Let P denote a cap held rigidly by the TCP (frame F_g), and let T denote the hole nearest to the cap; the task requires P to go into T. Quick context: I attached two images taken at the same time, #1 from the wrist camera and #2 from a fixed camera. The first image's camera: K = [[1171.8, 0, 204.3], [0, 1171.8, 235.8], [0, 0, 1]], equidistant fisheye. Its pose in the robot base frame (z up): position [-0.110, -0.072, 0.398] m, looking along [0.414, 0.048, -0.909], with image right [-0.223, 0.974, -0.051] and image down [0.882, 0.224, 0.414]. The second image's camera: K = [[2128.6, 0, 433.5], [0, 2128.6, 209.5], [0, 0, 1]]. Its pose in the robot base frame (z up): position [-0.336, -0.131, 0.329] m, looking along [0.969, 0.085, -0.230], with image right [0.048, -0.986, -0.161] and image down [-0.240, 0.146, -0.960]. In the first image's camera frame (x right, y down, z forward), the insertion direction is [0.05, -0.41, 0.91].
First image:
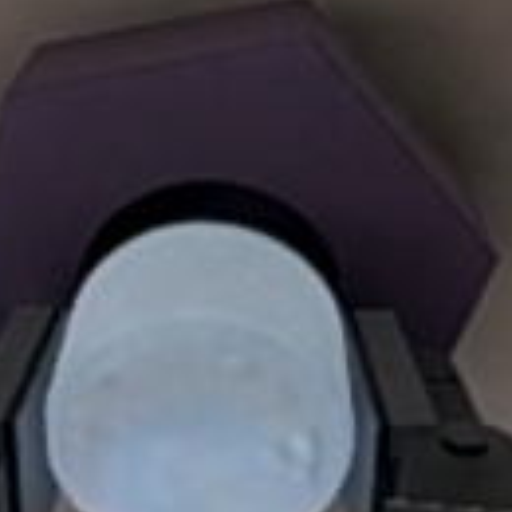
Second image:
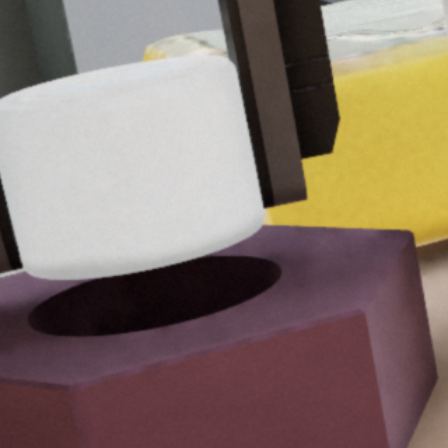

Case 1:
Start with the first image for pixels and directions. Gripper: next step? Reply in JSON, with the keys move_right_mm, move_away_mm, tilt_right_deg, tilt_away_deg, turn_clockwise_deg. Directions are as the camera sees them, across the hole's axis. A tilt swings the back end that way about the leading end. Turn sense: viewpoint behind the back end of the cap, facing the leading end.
{"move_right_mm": -0.1, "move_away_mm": -1.6, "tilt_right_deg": 0, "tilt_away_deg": -1, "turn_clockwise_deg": 0}
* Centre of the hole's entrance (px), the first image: (208, 306)
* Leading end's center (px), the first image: (206, 342)
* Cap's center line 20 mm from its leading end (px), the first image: (199, 426)
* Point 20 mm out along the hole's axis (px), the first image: (201, 380)
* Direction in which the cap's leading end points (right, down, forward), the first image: [0.05, -0.43, 0.90]
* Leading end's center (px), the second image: (145, 244)
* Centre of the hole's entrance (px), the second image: (155, 294)
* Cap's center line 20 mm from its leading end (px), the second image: (118, 114)
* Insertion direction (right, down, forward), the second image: [0.16, 0.96, 0.23]
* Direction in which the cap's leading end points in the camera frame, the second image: [0.17, 0.96, 0.21]
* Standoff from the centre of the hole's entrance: 7.4 mm
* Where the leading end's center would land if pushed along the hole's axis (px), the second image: (154, 291)
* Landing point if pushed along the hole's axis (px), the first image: (208, 317)
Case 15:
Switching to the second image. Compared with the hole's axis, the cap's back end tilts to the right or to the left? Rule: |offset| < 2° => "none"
none
